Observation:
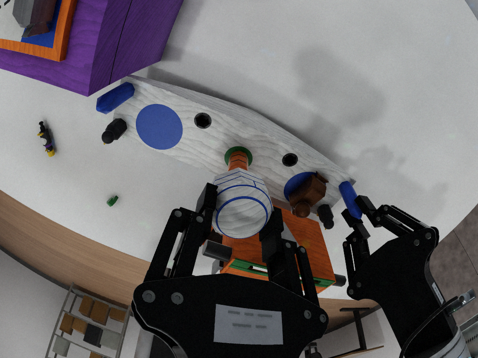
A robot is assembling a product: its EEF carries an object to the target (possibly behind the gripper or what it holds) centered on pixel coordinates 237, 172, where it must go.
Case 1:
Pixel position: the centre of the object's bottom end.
x=236, y=196
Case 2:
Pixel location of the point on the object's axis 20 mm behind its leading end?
x=240, y=213
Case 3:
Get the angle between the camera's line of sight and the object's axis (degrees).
31
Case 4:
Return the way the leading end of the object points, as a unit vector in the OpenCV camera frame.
[-0.12, -0.44, 0.89]
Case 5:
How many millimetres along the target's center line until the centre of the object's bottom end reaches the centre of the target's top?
29.9 mm
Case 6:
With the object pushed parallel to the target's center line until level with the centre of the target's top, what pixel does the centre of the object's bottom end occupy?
x=238, y=169
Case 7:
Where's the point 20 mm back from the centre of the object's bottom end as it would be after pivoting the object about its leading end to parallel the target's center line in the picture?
x=235, y=218
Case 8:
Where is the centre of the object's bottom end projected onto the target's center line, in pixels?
x=236, y=199
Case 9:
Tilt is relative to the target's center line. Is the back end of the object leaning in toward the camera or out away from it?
toward
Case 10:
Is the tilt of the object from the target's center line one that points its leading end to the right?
No
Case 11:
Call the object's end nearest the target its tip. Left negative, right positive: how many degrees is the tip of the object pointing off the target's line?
-8°
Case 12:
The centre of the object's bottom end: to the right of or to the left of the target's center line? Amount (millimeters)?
0.3 mm right
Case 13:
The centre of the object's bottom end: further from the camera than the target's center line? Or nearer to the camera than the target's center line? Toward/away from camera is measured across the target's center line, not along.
Nearer
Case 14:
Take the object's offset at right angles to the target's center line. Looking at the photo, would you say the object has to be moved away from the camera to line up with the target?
Yes
